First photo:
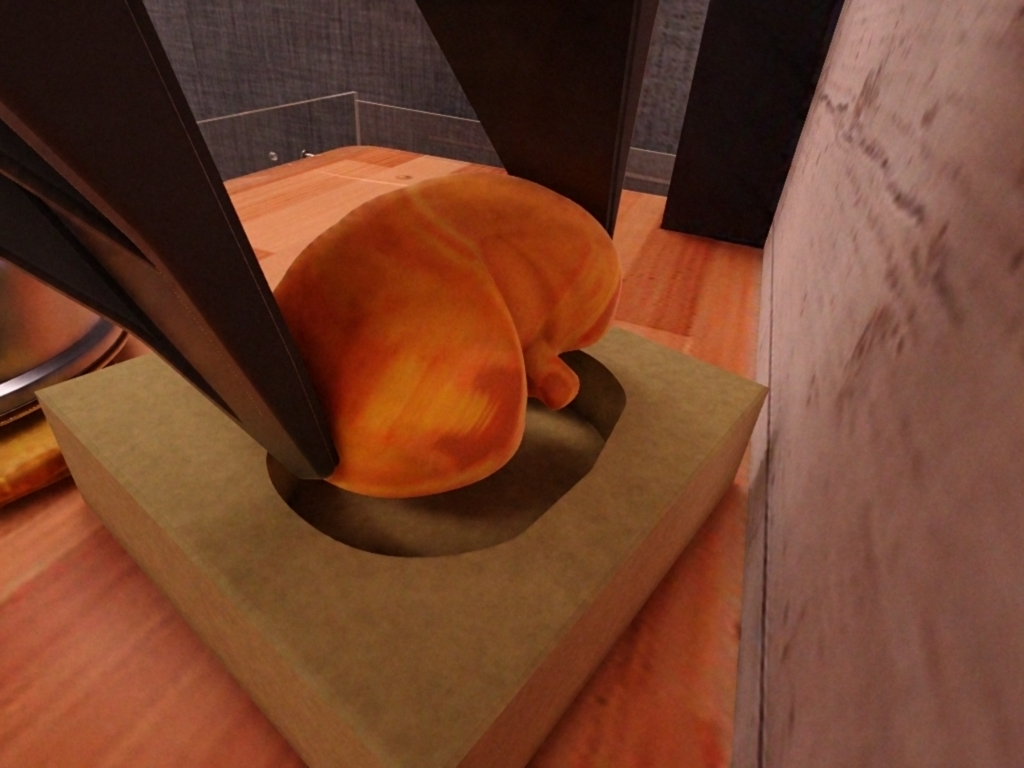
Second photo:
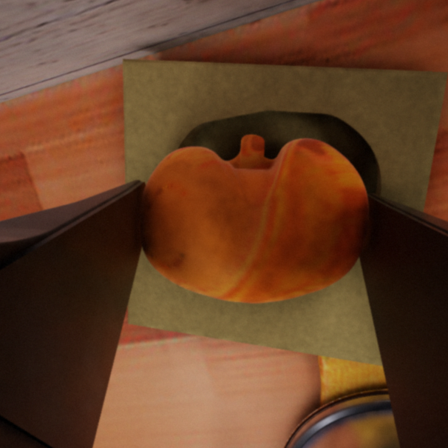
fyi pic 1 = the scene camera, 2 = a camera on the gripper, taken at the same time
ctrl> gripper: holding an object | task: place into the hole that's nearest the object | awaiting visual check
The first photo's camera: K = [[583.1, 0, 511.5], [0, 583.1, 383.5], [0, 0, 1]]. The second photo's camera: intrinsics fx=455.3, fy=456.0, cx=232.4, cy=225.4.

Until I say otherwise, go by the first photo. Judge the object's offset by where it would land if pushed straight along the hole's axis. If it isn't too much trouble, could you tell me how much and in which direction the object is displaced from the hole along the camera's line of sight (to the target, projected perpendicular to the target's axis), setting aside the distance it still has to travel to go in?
6.5 mm away from the camera
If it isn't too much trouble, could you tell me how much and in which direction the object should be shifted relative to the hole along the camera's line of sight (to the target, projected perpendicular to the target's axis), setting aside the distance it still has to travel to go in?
6.5 mm toward the camera
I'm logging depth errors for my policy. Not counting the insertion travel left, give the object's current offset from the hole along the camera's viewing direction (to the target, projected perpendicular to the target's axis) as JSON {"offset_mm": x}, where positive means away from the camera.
{"offset_mm": 6.5}
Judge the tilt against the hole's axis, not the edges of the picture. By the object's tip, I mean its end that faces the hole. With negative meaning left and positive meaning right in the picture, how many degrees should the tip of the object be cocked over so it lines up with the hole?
-6°
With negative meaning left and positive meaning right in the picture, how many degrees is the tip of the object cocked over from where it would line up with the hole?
6°
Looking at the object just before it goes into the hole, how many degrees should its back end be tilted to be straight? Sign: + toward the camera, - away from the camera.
-13°
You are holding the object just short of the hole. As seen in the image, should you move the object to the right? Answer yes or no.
Yes
